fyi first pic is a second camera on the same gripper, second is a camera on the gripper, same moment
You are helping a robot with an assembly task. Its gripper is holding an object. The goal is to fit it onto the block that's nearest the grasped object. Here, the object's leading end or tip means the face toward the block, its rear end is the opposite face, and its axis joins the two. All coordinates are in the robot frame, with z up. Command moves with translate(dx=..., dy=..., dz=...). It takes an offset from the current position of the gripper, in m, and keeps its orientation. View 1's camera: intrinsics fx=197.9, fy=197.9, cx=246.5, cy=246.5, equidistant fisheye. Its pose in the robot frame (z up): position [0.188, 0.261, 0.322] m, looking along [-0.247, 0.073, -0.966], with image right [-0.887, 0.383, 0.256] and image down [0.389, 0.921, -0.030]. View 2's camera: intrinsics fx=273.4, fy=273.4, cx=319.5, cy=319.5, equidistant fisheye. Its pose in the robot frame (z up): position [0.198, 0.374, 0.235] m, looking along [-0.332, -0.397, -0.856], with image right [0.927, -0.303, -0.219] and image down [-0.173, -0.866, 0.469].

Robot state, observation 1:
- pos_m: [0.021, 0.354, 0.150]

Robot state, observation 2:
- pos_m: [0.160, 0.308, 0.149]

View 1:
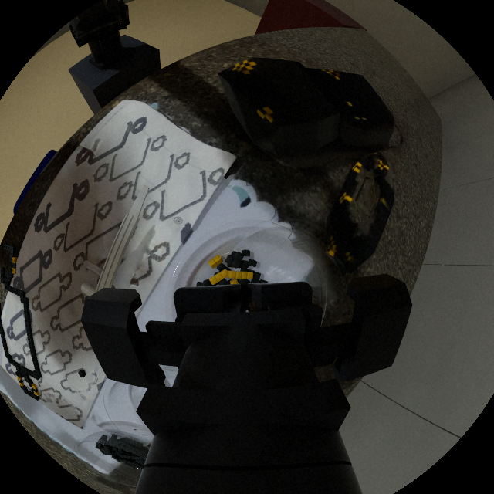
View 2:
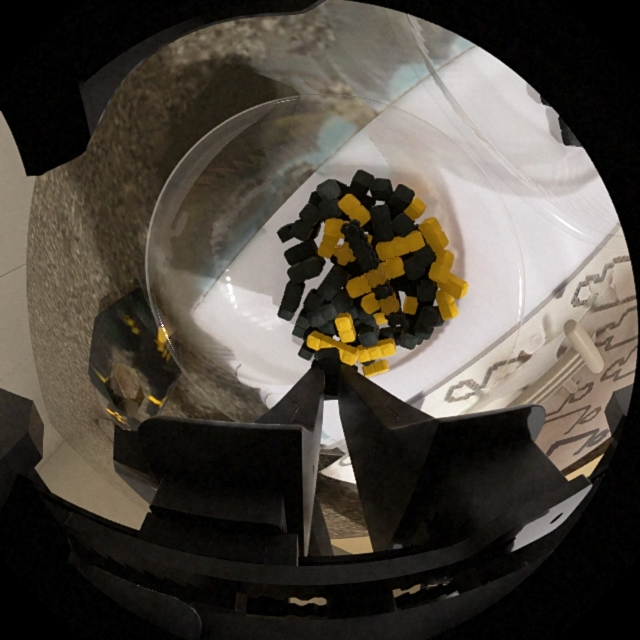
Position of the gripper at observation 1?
[0.021, 0.354, 0.150]
